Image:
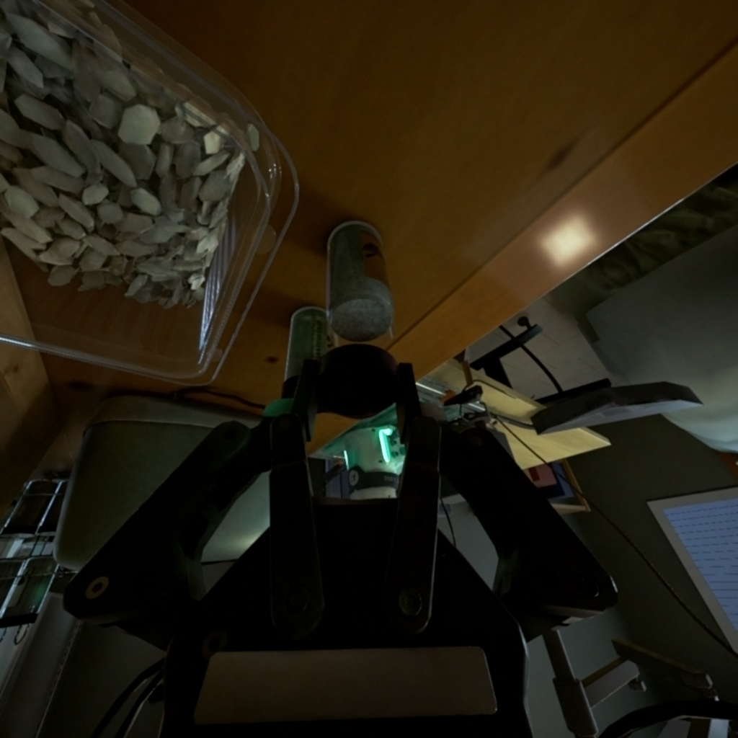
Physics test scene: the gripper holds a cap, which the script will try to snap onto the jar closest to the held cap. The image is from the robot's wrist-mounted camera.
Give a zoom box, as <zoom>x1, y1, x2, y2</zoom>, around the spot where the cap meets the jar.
<zoom>250, 250, 410, 410</zoom>
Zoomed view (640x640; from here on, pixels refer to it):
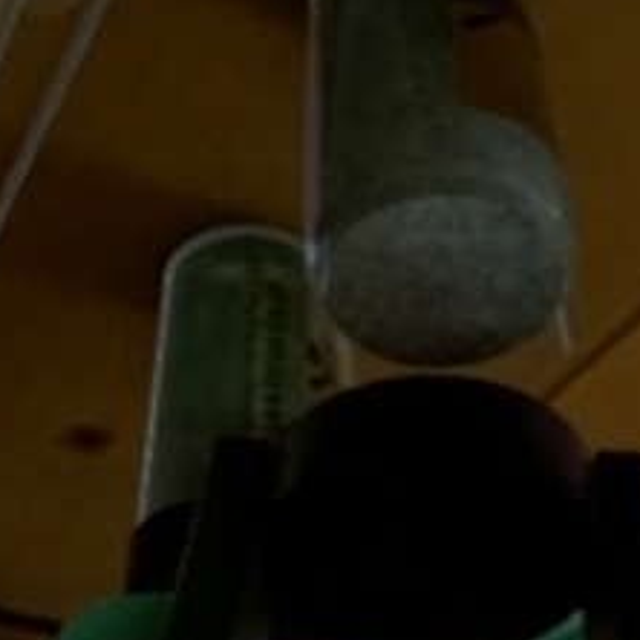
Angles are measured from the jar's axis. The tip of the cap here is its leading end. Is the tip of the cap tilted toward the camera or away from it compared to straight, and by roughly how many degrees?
Away from the camera, 6°
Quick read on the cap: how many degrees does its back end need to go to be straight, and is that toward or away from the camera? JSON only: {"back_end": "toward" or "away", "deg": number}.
{"back_end": "away", "deg": 6}
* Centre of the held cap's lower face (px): (427, 493)
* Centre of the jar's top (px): (444, 289)
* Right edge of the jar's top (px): (565, 282)
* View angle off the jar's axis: 46°
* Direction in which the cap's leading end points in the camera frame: [-0.06, -0.76, 0.65]
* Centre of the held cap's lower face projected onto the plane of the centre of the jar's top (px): (415, 291)
